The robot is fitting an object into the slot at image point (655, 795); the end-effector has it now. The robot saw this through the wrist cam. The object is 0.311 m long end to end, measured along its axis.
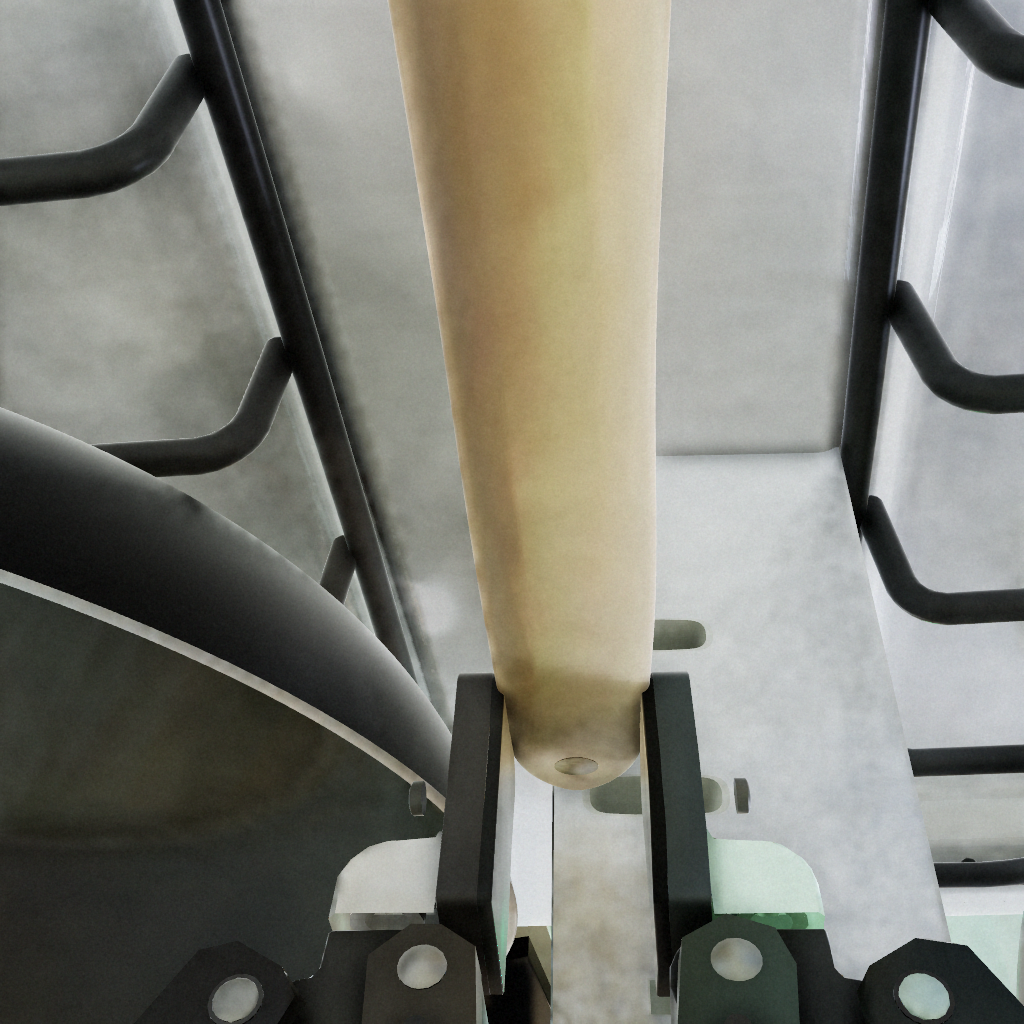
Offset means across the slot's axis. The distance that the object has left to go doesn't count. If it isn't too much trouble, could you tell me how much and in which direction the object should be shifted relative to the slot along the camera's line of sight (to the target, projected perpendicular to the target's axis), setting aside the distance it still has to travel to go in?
3.7 mm away from the camera

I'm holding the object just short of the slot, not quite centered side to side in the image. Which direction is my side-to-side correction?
Rightward.

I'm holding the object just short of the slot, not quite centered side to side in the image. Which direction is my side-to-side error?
Leftward.

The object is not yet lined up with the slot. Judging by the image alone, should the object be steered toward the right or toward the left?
Toward the right

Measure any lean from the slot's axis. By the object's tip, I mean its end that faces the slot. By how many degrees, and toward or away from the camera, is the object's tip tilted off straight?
9 degrees, away from the camera.

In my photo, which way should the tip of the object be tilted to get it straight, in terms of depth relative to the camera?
Toward the camera

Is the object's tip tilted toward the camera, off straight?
No.
